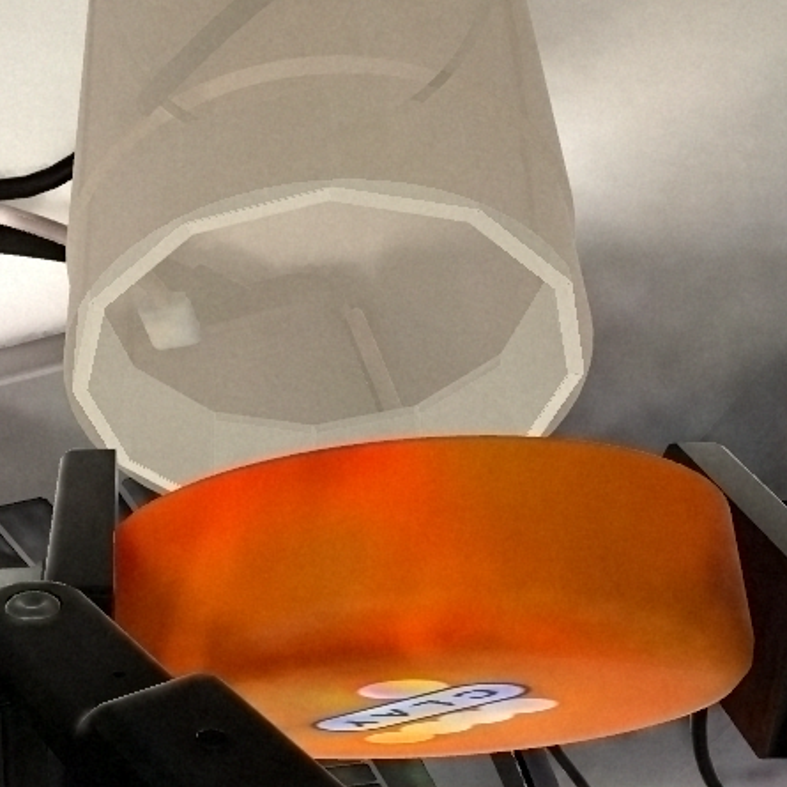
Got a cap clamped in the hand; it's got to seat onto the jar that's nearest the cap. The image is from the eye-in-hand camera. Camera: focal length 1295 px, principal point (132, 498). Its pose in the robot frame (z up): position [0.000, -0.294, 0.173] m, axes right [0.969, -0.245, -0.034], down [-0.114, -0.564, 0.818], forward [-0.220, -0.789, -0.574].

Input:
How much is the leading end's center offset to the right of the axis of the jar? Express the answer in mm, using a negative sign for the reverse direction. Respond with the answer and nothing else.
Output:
8.0

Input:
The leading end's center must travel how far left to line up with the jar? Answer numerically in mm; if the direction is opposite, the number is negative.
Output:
8.0

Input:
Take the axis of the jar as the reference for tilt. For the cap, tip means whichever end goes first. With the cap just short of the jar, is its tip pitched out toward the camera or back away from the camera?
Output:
Out toward the camera

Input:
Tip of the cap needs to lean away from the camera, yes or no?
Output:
Yes

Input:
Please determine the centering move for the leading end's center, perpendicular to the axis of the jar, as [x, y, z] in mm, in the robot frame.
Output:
[-7.8, 4.8, 0.0]

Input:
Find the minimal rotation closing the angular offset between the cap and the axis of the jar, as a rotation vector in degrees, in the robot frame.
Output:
[-15, 1, 0]

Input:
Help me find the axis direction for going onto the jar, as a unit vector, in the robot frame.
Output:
[0.00, 0.00, -1.00]

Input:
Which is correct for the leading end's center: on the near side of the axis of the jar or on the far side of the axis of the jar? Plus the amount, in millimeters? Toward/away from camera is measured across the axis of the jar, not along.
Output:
far side, 4.3 mm

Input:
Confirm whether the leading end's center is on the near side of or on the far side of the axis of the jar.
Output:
far side

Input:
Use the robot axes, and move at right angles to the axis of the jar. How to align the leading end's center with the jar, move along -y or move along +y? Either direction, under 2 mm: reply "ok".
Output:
+y

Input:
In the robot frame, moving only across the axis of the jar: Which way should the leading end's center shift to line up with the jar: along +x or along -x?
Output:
-x

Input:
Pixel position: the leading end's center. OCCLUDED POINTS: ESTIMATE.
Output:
(402, 552)

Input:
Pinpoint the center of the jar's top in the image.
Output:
(322, 381)

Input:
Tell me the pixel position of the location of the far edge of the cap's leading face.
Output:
(403, 628)

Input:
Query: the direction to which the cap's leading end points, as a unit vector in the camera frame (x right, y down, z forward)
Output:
[-0.01, -0.94, 0.35]

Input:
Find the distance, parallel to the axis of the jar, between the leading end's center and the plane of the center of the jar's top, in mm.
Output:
24.1 mm

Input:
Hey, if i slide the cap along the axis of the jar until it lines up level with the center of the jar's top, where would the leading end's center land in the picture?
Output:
(386, 396)
